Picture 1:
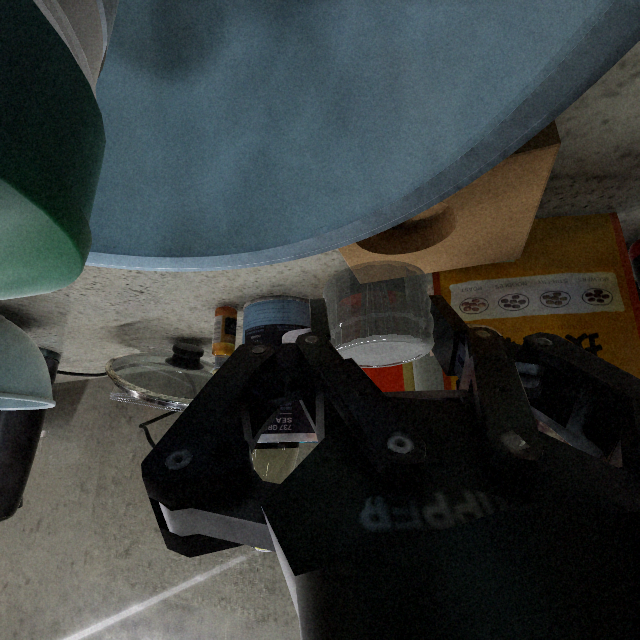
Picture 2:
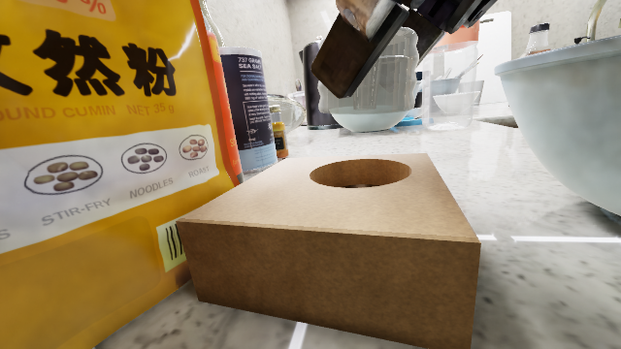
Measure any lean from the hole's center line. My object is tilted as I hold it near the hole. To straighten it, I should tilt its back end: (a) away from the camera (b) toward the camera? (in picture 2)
a

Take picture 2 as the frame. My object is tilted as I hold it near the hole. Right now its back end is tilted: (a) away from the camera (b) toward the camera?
b

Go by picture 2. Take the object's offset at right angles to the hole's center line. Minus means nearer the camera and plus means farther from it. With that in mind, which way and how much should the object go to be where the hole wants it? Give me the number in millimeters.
-16.1 mm

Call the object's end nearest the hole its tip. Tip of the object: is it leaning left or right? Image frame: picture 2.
Left.

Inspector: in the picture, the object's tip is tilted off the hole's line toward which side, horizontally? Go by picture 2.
Left

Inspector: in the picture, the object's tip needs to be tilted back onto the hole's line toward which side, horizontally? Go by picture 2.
Right

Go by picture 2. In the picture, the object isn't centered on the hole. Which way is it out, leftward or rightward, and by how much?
Rightward, 4.5 mm

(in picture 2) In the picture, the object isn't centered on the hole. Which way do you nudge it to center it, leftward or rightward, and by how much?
Leftward, 4.5 mm
